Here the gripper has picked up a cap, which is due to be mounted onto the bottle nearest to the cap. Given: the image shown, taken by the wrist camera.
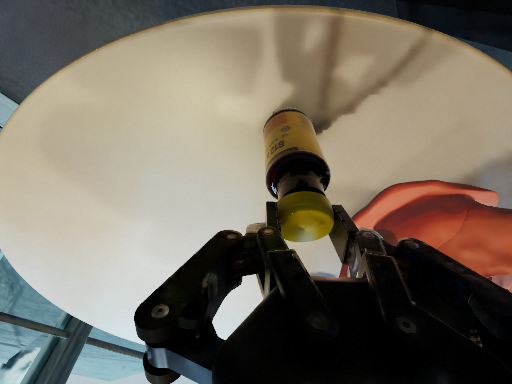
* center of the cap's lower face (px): (301, 210)
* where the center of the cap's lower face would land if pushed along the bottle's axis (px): (301, 207)

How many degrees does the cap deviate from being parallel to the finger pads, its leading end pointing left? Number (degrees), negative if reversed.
1
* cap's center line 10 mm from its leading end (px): (303, 222)
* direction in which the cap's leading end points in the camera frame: [0.01, -0.75, 0.66]

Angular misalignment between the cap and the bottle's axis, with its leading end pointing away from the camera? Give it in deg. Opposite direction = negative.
-7

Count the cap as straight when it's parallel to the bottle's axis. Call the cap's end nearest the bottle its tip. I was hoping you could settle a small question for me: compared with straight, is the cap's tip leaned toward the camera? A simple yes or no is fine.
Yes
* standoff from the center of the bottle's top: 2.6 mm
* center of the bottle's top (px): (302, 204)

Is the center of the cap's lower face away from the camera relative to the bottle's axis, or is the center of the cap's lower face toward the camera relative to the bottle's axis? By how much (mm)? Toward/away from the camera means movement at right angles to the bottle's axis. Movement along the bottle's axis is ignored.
away, 2.9 mm
